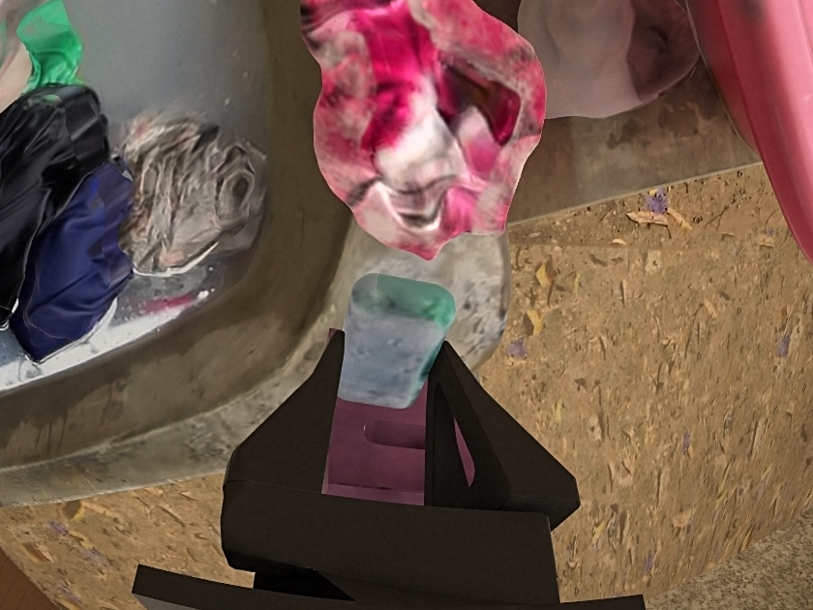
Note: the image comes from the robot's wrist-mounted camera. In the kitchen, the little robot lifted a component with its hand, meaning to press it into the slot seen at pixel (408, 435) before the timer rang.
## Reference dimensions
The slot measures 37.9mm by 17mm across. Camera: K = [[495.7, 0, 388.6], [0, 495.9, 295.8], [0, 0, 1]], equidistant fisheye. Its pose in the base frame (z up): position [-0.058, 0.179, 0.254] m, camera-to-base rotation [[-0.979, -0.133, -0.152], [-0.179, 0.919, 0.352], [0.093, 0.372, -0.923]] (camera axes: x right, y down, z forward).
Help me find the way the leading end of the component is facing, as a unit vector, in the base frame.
[0.01, 0.92, -0.40]
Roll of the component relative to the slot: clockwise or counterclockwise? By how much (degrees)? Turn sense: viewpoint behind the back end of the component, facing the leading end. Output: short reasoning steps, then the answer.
Across its leading end, its midline runs from (336,390) to (406,401)
Matched to the slot, that would run from (336,391) to (406,399)
So it's rolled about 3° clockwise
Final answer: Clockwise, 3°
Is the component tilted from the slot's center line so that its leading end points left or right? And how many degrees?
Left, 4°
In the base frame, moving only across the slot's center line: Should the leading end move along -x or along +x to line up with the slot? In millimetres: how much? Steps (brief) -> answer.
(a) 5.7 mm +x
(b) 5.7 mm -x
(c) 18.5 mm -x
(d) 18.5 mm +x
Move right ≈ 19.0 mm, along [-0.97, 0.05, 0.25]
Move farther from the camera ≈ 0.2 mm, along [-0.25, 0.01, -0.97]
x: 19.0 × -0.97 + 0.2 × -0.25 = -18.5 mm
Final answer: c
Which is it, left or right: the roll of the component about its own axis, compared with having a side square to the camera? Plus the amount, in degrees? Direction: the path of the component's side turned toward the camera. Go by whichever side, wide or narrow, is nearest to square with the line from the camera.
Right, 12°
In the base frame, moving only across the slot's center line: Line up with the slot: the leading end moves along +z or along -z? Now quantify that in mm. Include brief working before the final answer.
Move right ≈ 19.0 mm, along [-0.97, 0.05, 0.25]
Move farther from the camera ≈ 0.2 mm, along [-0.25, 0.01, -0.97]
z: 19.0 × 0.25 + 0.2 × -0.97 = 4.6 mm
Final answer: +z, 4.6 mm
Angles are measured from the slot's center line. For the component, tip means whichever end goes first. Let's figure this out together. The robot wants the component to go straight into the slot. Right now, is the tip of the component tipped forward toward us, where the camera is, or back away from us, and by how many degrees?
Back away from us, 23 degrees.
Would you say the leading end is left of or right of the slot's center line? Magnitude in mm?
Left, 19.0 mm
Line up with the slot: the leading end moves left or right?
Right
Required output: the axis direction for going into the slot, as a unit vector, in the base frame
[0.05, 1.00, 0.00]
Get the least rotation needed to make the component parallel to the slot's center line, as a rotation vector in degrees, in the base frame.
[23, -1, -2]
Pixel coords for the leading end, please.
(371,395)
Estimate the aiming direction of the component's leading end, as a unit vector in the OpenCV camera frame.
[-0.21, 0.69, 0.69]
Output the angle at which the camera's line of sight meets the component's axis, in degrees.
35°
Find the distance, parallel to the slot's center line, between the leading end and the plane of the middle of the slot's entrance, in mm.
13.9 mm
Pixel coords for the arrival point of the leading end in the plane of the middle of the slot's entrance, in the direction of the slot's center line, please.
(364,423)
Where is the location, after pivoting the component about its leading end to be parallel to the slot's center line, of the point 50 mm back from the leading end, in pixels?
(401,280)
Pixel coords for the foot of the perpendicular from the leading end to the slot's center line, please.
(417,408)
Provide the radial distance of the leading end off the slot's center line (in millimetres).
19.0 mm
